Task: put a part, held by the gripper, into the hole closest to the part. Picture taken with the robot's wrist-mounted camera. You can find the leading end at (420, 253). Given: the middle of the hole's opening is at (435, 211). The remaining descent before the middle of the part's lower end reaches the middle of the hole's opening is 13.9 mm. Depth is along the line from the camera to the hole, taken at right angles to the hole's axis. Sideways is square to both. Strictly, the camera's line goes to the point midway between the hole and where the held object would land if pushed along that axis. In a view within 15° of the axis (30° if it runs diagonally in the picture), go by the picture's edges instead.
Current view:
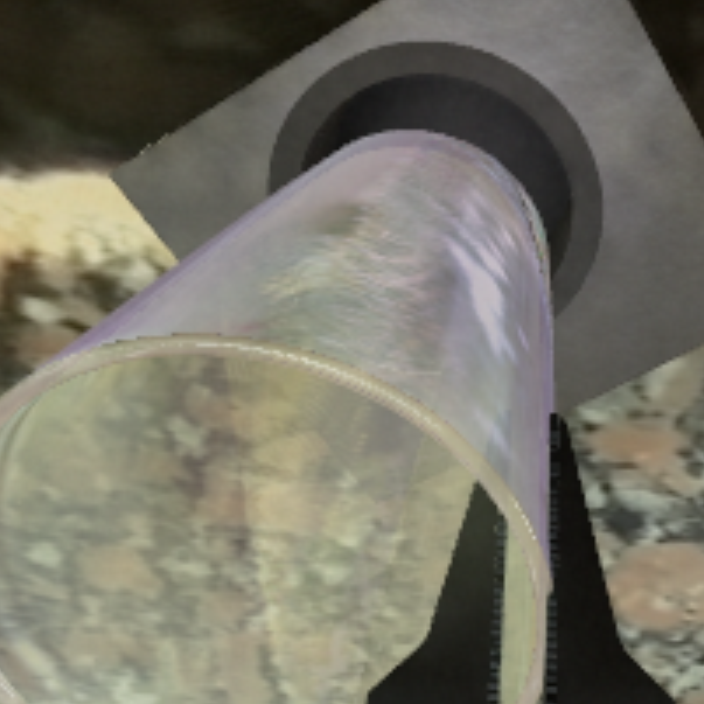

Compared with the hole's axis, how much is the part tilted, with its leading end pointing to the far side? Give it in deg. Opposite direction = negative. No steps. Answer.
+1.2

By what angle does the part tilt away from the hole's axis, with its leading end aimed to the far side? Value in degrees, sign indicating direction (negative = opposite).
+1.2

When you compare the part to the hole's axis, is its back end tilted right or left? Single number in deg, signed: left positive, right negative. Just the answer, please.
+1.3

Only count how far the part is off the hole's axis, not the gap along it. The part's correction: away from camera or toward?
Toward the camera.
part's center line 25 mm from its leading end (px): (397, 301)
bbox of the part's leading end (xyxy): [293, 129, 546, 365]
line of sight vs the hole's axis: 22.3°
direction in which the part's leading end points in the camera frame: [0.03, -0.40, 0.91]
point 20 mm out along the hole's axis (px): (421, 244)
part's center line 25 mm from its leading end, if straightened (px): (399, 304)
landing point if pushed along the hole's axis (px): (430, 229)
